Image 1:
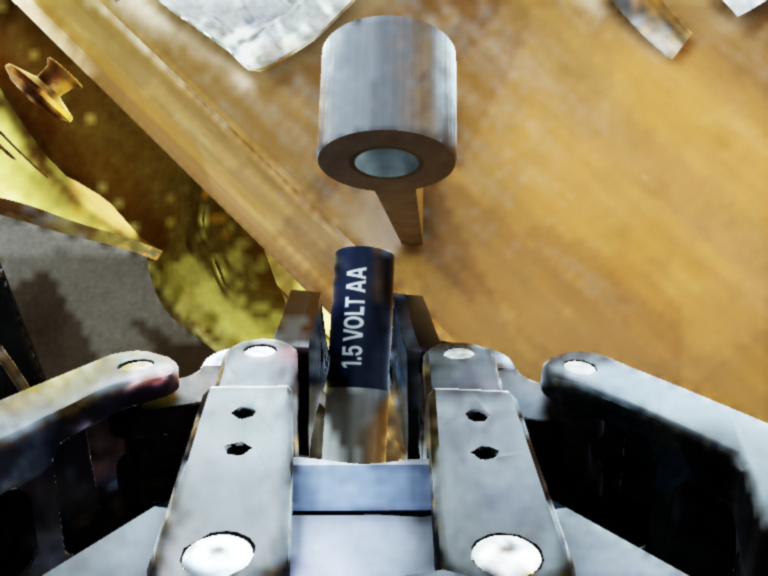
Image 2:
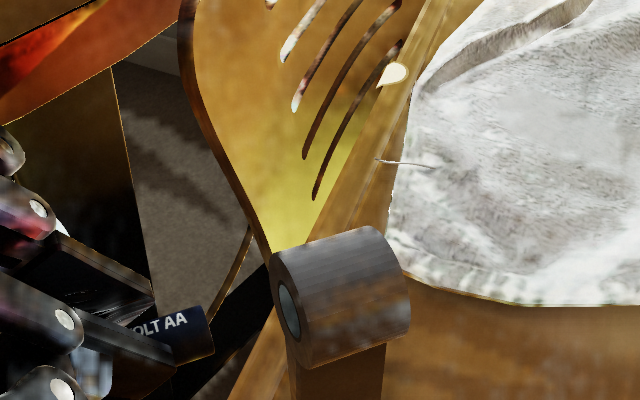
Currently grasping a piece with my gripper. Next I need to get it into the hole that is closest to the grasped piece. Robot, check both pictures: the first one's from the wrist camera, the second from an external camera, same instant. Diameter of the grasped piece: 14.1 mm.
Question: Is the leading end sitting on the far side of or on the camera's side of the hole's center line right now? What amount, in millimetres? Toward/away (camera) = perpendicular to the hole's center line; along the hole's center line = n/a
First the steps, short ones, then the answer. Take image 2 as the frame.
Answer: Image 2: leading end at (208, 328), hole at (289, 311)
Image 1: leading end at (365, 253), hole at (386, 163)
Let g be the gap along the axis, d the offset away from image 2's camera, and s the offset downward in image 2
s ≈ -2.3 mm
In image 2 it looks 22.5 mm out along the axis: 0.97 g + 0.23 d = 22.5
In image 1 it looks -4.6 mm across the axis (right is positive): -0.56 d + 0.83 s = -4.6
Solving: g = 22.1 mm, d = 4.8 mm
Final answer: far side, 4.8 mm
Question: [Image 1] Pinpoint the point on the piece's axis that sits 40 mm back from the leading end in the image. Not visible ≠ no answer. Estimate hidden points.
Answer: (355, 425)
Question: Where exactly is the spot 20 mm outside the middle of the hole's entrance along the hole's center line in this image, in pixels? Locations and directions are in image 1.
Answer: (384, 241)
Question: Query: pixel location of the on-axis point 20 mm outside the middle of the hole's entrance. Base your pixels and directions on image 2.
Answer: (220, 333)
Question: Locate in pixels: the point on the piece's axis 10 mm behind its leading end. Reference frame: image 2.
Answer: (173, 340)
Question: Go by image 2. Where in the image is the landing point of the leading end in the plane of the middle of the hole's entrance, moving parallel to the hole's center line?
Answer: (283, 304)
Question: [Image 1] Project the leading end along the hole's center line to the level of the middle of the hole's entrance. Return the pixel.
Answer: (367, 168)
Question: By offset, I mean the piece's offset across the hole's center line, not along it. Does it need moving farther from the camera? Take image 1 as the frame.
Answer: No.
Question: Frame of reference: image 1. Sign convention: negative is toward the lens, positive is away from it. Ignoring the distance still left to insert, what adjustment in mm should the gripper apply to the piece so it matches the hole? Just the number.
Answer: -2.8
